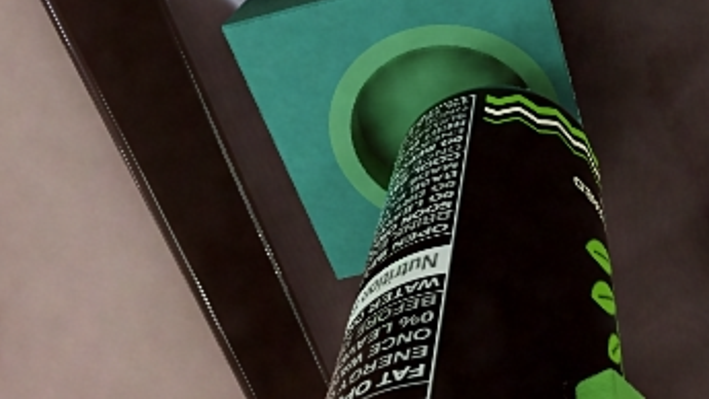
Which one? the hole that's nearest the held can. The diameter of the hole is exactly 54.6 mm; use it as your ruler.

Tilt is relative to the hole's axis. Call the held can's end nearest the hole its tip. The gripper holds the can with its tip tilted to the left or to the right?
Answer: The tip is tilted to the right.
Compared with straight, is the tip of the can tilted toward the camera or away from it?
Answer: The tip is tilted 4° toward the camera.
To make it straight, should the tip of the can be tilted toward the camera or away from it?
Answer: The tip should be tilted 4° away from the camera.
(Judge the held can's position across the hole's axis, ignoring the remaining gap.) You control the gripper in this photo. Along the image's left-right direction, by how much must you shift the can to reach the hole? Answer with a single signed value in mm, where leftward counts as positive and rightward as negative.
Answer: +15 mm
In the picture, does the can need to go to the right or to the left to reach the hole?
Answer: It needs to go to the left.
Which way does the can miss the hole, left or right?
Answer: right
